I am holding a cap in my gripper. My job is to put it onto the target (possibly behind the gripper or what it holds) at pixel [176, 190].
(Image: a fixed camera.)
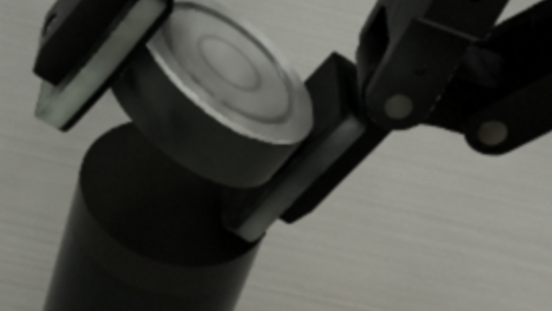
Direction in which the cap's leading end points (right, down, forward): [-0.57, 0.67, 0.47]

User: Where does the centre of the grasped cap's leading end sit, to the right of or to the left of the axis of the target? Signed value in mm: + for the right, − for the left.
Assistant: -2.4

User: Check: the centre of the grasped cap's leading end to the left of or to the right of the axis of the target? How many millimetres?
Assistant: Left, 2.4 mm

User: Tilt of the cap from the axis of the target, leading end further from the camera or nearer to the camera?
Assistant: Nearer

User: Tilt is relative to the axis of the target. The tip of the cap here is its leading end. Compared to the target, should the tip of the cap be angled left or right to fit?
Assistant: Right.

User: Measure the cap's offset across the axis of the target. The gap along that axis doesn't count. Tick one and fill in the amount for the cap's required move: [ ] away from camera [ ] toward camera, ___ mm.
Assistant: Away from camera, 1.4 mm
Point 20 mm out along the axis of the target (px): (199, 122)
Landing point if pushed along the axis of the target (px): (164, 190)
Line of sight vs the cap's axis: 63°
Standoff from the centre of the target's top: 24.1 mm
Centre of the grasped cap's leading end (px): (191, 108)
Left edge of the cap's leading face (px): (106, 47)
